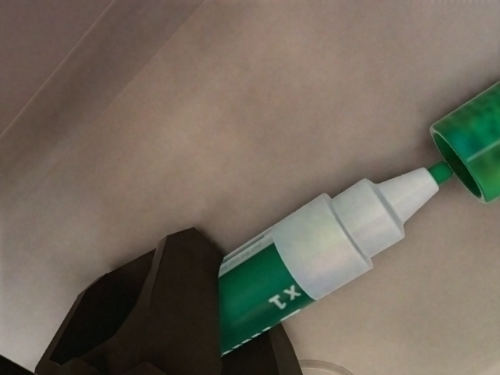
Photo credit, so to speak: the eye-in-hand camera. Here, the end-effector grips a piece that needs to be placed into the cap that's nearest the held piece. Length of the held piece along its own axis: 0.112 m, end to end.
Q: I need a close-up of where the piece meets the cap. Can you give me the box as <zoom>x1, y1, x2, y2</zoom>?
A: <zoom>270, 50, 500, 280</zoom>
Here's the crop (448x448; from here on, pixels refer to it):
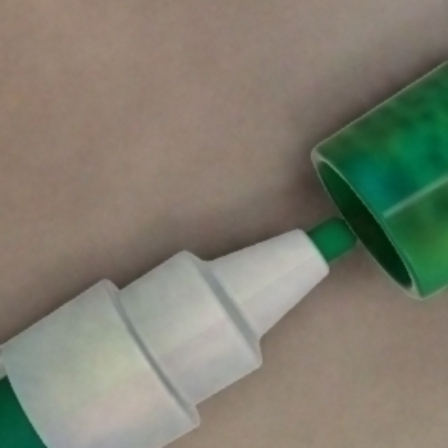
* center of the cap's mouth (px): (362, 224)
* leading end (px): (348, 228)
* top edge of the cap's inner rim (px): (318, 162)
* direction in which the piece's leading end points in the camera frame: [0.80, -0.55, -0.23]
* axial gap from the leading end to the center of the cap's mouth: 1.0 mm
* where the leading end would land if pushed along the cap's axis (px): (357, 223)
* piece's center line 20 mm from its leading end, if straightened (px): (168, 337)

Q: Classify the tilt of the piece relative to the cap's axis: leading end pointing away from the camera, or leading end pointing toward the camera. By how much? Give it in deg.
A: 0°
